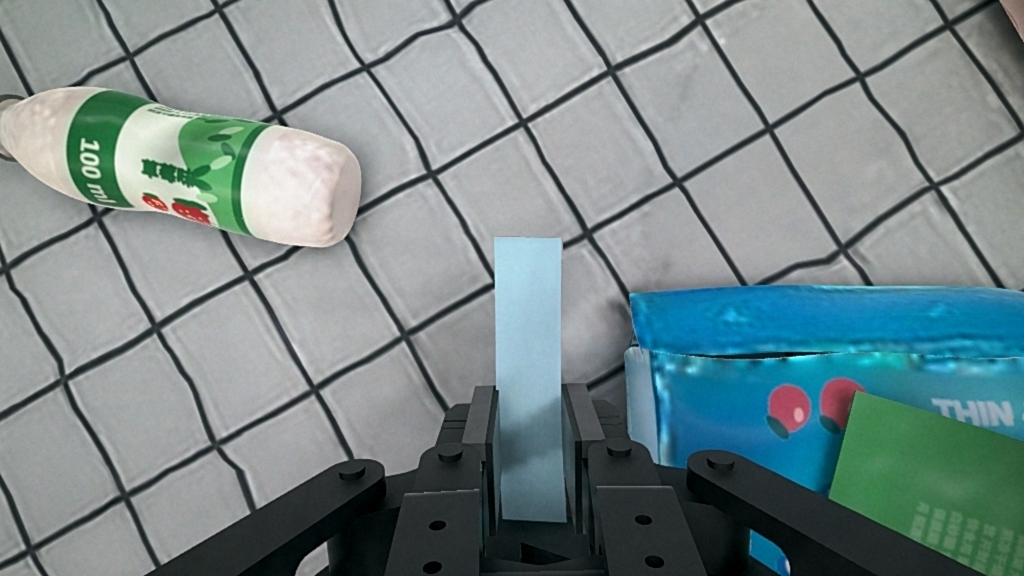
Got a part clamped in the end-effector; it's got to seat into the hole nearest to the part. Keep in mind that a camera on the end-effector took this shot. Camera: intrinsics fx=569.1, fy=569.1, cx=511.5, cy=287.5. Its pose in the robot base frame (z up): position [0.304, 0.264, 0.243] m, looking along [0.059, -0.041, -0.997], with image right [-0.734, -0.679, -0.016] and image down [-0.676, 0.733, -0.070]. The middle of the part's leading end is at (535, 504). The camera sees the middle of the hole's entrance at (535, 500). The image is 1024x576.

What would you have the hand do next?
Twist the part 6.4° counterclockwise, as seen from its rear end. Move the part 4.3 mm away from the camera. Then slide it straight in.
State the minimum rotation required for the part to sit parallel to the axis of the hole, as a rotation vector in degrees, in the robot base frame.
[1, 1, 1]
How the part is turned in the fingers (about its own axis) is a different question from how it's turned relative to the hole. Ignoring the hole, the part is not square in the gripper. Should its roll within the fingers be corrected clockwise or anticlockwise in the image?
Anticlockwise
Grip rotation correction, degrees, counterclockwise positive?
+7.2°
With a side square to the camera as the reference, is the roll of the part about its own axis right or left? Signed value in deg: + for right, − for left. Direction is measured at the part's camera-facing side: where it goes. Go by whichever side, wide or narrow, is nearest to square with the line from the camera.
-6.0
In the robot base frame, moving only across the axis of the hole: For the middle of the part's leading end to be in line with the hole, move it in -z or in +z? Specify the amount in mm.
-z, 4.1 mm
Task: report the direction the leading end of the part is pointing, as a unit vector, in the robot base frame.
[-0.67, 0.69, -0.27]
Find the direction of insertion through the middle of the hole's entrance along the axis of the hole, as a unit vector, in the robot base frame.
[-0.69, 0.68, -0.25]
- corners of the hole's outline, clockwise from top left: (502, 486), (566, 484), (571, 516), (500, 518)
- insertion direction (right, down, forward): [0.04, 0.98, 0.18]
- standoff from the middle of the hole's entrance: 1.4 mm
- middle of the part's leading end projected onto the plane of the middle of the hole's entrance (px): (535, 508)
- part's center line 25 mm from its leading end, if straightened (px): (532, 420)
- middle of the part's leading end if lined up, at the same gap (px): (535, 496)
